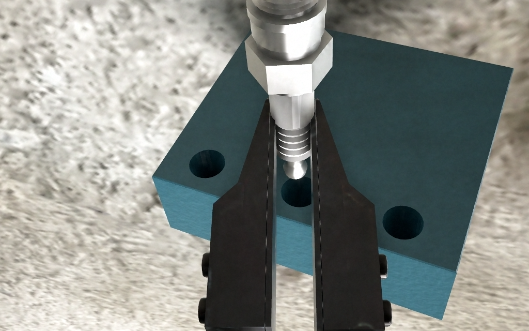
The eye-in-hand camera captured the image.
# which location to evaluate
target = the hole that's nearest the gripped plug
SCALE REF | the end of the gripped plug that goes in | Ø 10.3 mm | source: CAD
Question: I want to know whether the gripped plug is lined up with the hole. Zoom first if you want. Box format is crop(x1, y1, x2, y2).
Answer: crop(190, 50, 400, 260)
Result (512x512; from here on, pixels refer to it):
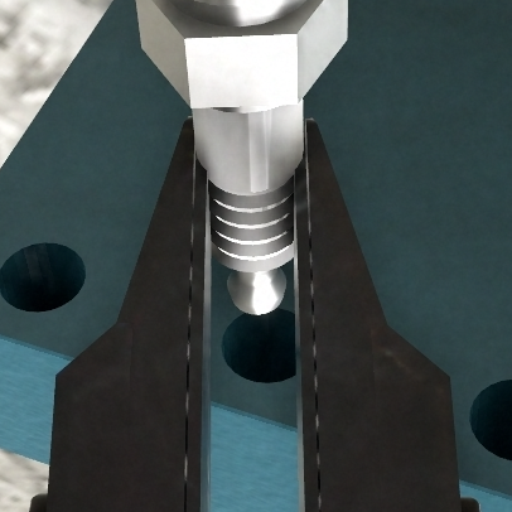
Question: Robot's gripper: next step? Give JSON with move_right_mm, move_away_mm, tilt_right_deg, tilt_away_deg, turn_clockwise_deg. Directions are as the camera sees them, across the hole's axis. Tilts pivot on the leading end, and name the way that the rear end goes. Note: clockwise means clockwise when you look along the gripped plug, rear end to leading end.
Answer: {"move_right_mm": 0.8, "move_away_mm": 4.7, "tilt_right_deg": -1, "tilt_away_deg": -1, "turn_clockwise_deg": 0}
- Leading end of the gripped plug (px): (257, 294)
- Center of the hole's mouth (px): (268, 344)
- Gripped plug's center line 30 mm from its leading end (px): (246, 92)
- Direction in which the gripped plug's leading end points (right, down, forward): [0.07, 0.63, 0.77]
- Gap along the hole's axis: 15.7 mm
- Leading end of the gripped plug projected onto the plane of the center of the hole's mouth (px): (263, 377)
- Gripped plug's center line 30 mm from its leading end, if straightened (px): (242, 94)
